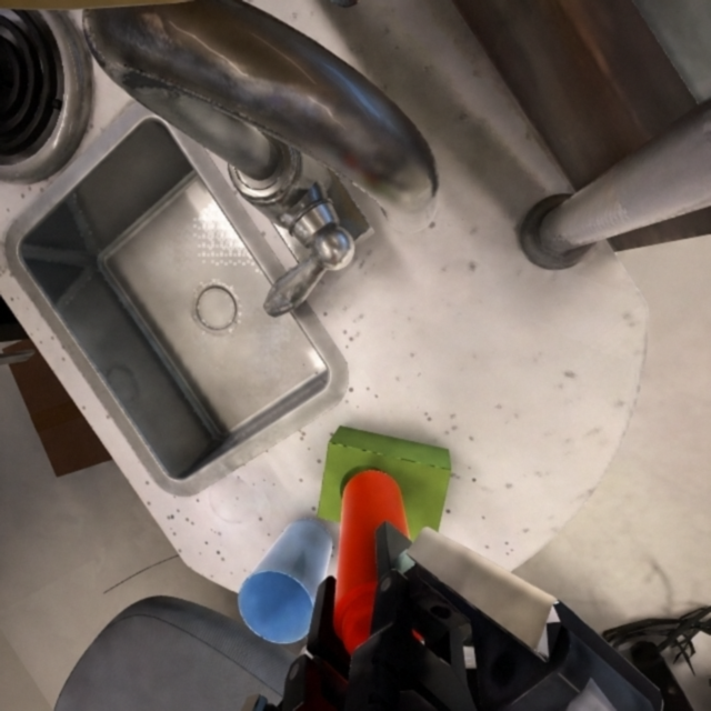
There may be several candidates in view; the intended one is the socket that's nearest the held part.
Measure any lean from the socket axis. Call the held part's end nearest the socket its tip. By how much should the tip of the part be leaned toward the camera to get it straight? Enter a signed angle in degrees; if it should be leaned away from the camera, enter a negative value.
4°
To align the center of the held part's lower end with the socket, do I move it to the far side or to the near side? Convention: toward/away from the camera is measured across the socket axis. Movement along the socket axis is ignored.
far side
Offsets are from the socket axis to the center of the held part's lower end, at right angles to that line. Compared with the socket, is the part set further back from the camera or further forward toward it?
Further forward
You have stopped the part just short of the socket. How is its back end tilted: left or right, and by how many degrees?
Right, 10°
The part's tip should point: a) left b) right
b
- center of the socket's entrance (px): (367, 492)
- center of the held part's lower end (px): (371, 497)
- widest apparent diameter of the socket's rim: 57 px
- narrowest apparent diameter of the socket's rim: 51 px
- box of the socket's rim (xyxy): [340, 465, 394, 518]
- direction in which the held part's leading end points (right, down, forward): [0.00, -0.13, 0.99]
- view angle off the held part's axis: 27 degrees
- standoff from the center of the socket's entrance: 17 mm
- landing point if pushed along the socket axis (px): (375, 484)
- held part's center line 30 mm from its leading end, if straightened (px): (363, 525)
